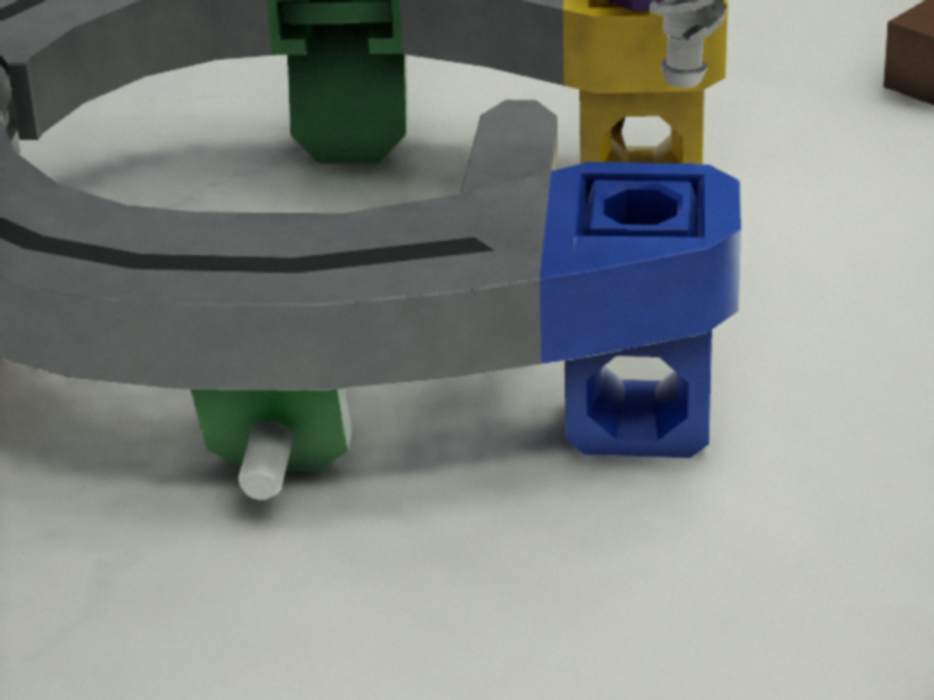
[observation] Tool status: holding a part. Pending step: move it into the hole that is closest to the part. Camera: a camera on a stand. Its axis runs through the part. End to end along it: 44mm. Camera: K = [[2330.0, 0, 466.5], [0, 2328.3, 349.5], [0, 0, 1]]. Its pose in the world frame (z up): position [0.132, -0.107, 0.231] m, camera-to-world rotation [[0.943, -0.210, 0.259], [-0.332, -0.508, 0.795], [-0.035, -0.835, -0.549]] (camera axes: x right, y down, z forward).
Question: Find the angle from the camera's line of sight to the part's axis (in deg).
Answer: 67

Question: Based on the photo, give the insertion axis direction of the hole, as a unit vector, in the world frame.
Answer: [0.00, 0.00, -1.00]

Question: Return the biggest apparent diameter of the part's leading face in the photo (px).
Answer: 41

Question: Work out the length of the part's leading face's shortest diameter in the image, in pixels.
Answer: 16

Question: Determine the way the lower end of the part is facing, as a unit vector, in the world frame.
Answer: [-0.07, -0.04, -1.00]

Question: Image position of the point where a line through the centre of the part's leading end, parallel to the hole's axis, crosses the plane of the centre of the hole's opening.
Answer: (680, 225)

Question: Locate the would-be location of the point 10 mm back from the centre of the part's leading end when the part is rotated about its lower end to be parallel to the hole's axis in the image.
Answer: (683, 22)

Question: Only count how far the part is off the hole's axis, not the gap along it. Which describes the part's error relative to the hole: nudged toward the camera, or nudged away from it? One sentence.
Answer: It's nudged toward the camera.

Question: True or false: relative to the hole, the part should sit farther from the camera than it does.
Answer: True

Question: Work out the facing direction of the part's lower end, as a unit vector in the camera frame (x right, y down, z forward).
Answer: [-0.02, 0.87, 0.50]

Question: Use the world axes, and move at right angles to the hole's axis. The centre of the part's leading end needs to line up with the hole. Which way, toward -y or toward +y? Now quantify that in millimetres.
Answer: 8.7 mm +y

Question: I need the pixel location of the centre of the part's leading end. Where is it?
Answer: (682, 82)

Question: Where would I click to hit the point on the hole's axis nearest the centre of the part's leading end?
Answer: (641, 62)

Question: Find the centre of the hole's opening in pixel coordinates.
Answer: (640, 203)

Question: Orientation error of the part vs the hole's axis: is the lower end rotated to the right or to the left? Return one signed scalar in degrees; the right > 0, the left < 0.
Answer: -3

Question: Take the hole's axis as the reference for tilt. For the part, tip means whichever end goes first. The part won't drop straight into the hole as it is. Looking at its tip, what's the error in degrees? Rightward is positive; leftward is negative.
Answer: -3°

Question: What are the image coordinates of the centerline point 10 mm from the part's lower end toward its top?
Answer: (686, 20)

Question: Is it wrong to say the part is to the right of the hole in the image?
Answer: No

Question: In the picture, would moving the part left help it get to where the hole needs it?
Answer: Yes

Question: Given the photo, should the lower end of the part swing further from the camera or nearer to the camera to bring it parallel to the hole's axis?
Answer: Further

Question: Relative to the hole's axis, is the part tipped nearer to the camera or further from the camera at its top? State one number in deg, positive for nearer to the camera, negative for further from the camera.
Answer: -3

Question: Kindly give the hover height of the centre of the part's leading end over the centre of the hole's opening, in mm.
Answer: 25.2
